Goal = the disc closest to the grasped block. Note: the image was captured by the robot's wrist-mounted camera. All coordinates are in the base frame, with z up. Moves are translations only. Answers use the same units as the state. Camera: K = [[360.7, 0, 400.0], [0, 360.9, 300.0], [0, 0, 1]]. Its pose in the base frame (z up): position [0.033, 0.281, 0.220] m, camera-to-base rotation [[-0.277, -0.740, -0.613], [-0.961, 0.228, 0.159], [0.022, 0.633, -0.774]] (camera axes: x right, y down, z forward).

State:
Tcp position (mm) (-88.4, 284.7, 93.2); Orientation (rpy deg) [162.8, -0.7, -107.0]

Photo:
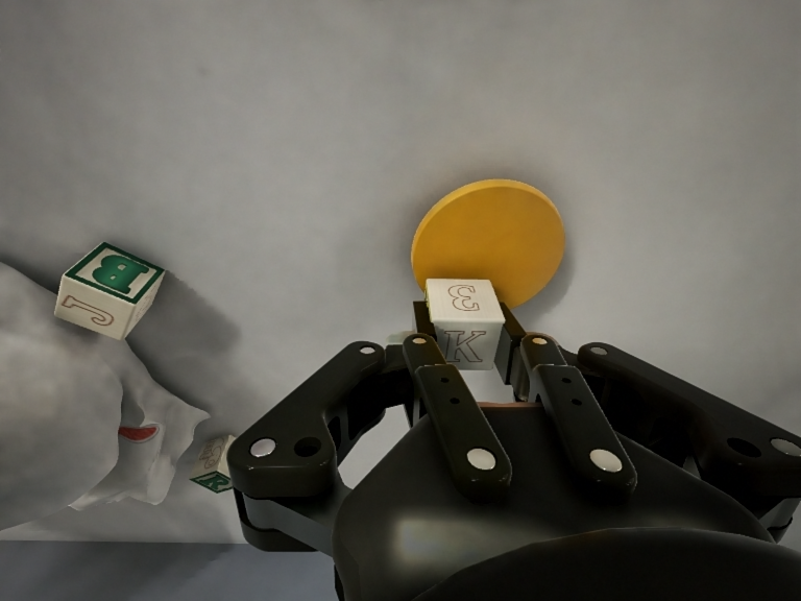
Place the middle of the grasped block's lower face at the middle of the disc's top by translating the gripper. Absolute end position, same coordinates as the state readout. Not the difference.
(-72.6, 264.6, 86.0)
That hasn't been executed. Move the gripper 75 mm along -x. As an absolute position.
(-163.4, 284.7, 93.2)
